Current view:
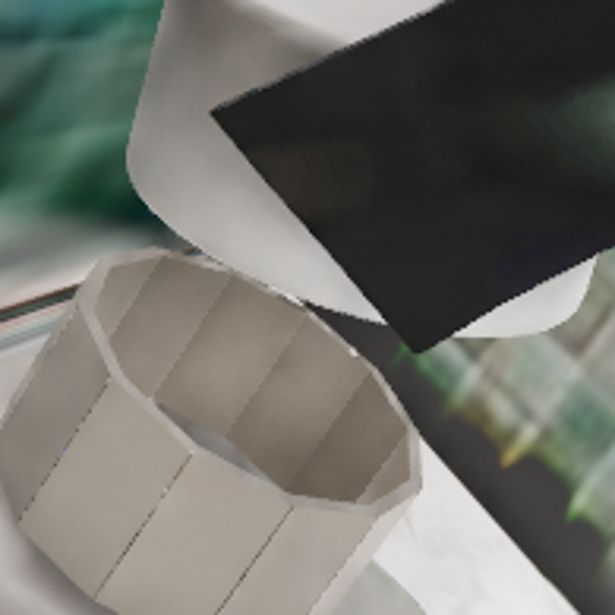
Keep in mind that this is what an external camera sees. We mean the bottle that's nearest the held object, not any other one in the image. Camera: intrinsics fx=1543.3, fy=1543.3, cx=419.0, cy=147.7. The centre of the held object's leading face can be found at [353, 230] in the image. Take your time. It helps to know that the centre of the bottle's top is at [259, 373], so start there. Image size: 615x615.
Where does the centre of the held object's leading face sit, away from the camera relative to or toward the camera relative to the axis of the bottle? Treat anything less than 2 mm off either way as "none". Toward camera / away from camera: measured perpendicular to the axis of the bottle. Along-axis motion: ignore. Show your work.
Leading end at [353, 230], bottle at [259, 373]
Gap along the axis ≈ 17.0 mm
Pushed straight on, it lands at [257, 372]
Its miss has a component of 0.4 px toward the camera
Scale that way ≈ 4.89 px/mm
Offset = 0.4 / 4.89 = 0.1 mm
So: none
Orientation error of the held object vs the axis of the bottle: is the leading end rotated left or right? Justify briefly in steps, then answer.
Leading end at [353, 230]
10 mm back along its center line: [387, 128]
If it were straight, that would be at [413, 142]
The difference has a component of 29.2 px left
At about 11.33 px/mm, that's 29.2 / 11.33 = 2.6 mm
Its top leans asin(2.6 / 10) = 15° that way, so its leading end points right
So: Right
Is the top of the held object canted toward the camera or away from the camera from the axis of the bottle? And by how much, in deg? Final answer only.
0°
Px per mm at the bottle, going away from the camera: 4.9
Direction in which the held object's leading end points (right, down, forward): [-0.31, 0.91, 0.27]
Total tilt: 15°
